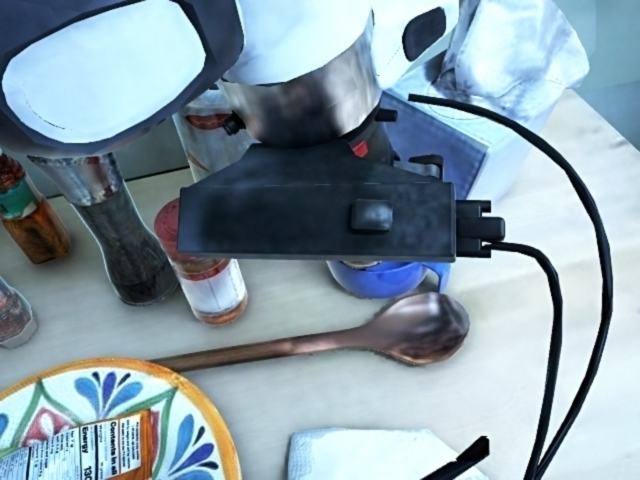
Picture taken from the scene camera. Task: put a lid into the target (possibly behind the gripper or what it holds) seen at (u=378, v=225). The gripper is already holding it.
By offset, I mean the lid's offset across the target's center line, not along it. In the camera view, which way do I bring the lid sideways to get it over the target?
To the right

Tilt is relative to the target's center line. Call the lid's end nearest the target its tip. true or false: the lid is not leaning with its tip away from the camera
false

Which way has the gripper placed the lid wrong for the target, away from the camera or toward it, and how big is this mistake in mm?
Toward the camera, 33.8 mm.

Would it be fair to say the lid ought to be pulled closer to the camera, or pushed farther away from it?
pushed

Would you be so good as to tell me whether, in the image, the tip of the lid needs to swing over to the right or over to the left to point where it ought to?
It needs to swing 9.8° over to the left.

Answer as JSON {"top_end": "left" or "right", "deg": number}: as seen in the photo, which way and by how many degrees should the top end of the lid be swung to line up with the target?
{"top_end": "right", "deg": 9.8}
